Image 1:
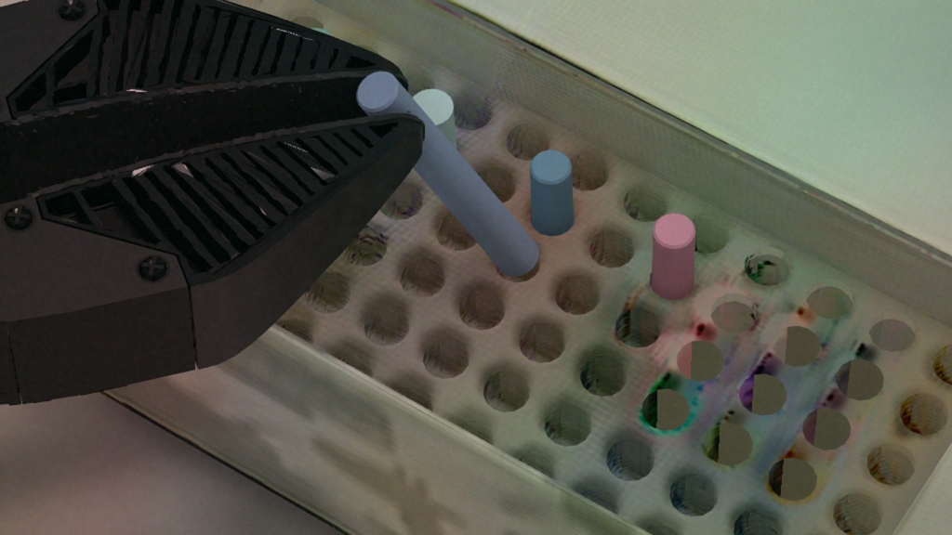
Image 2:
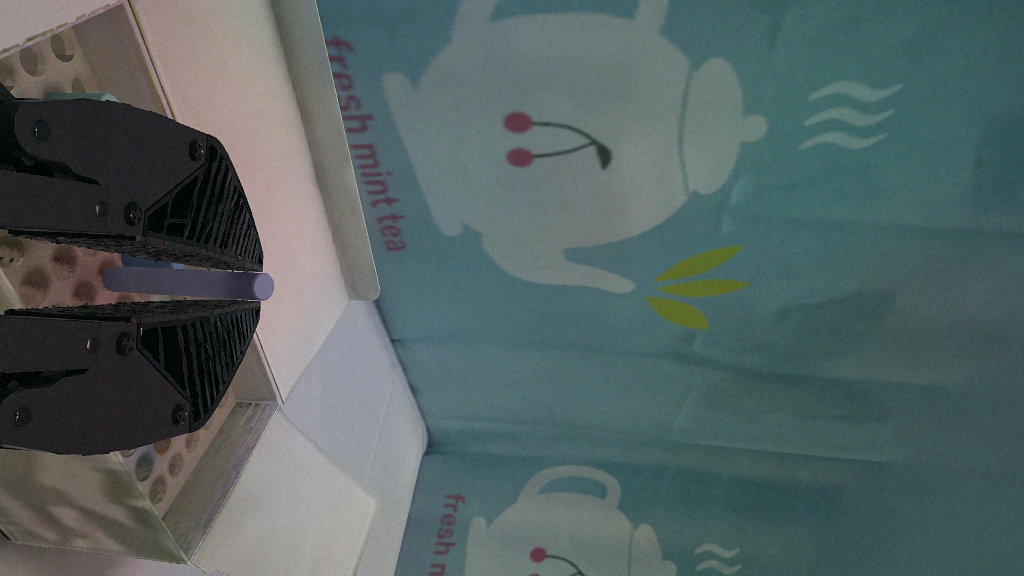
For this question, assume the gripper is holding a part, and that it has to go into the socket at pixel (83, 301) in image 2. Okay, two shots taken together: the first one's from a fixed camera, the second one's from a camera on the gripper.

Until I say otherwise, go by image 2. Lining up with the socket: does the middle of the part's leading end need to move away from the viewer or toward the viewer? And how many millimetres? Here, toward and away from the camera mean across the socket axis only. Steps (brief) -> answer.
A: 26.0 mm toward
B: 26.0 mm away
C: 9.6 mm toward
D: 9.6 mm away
Image 2: leading end at (115, 279), socket at (83, 301)
Image 1: leading end at (518, 256), socket at (482, 310)
Let g be the gap along the axis, d the offset away from image 2's camera, and s the offset downward in image 2
s ≈ -7.9 mm
In image 2 it looks 8.2 mm out along the axis: 0.75 g + 0.66 d + 0.01 s = 8.2
In image 1 it looks 7.6 mm across the axis (right is positive): 0.97 d + 0.22 s = 7.6
Solving: g = 2.6 mm, d = 9.6 mm
Final answer: C
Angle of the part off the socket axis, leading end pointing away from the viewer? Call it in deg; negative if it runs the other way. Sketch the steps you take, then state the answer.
If it were straight, the part would be seen about 50° from end-on
It's seen about 31° from end-on
Its back end leans 50 - 31 = 19° toward the viewer, so its leading end points away from the viewer
Final answer: 19
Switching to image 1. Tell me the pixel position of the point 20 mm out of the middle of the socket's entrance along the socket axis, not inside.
(478, 254)
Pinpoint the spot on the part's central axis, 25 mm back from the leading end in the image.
(471, 201)
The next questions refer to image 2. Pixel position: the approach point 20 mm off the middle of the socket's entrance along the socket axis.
(140, 305)
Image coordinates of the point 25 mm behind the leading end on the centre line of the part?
(162, 281)
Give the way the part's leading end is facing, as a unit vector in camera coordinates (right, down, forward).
[-0.88, -0.04, 0.48]
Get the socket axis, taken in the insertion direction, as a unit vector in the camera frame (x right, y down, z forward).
[-0.99, -0.05, 0.16]
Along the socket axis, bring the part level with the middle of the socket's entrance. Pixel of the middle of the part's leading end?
(108, 278)
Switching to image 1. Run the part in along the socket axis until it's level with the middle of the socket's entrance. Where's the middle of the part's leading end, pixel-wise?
(518, 263)
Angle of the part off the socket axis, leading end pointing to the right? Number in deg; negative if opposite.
19
